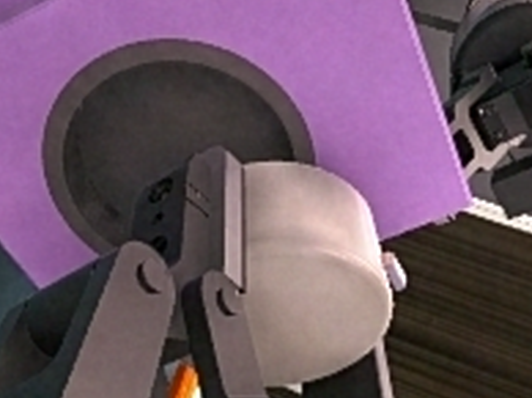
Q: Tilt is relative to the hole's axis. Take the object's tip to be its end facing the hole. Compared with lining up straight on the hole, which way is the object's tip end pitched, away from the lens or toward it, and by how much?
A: Toward the lens, 13°

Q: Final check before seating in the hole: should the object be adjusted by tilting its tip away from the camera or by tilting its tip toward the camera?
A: It should be adjusted by tilting its tip 13° away from the camera.

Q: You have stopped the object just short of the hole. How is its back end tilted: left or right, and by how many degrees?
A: Right, 5°

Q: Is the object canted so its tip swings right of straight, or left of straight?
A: Left

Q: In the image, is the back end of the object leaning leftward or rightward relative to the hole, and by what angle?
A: Rightward, 5°

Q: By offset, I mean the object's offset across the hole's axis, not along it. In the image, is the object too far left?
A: No

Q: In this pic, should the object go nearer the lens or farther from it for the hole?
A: Nearer

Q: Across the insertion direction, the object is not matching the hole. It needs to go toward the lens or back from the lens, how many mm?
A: Toward the lens, 12.4 mm.

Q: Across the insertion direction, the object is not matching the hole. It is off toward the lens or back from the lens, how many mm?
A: Back from the lens, 12.4 mm.
